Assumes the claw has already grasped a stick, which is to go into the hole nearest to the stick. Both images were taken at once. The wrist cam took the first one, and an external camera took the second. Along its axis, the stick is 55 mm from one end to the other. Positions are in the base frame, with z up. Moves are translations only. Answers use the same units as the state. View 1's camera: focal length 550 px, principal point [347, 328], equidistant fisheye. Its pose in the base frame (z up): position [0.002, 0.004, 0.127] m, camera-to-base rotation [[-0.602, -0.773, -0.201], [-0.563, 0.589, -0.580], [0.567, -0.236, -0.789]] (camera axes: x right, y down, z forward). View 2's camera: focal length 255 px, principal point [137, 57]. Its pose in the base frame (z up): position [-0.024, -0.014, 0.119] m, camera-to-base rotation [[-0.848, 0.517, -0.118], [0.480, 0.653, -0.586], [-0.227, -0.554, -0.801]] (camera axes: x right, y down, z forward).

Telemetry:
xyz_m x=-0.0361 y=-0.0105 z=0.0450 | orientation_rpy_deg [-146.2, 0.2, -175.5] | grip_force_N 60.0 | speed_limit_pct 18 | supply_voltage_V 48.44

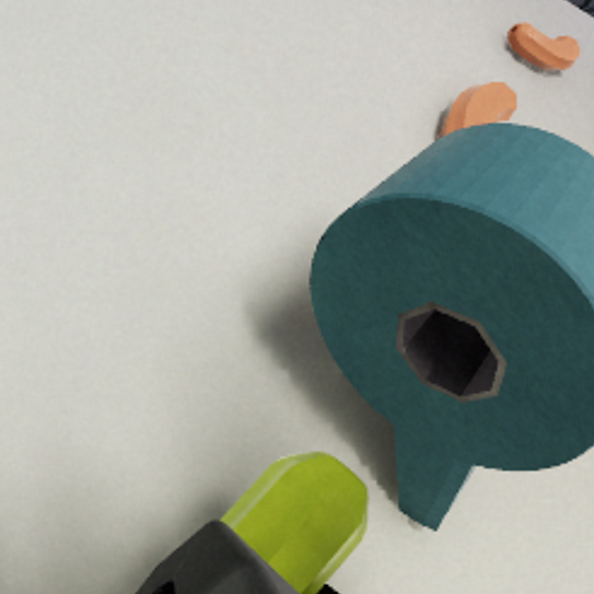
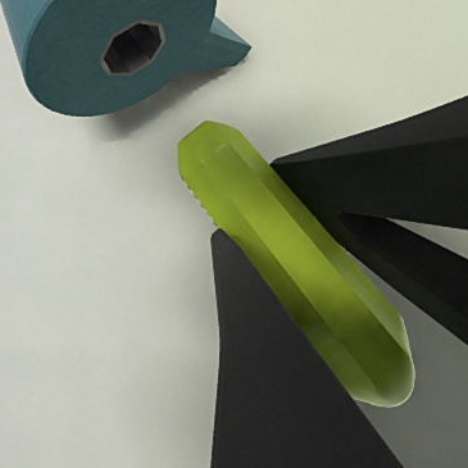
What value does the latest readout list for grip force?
60.0 N

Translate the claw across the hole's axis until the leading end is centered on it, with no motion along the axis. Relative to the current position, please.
x=-0.0001 y=0.0000 z=0.0050

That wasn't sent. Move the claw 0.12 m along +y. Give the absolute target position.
x=-0.0361 y=0.1095 z=0.0450
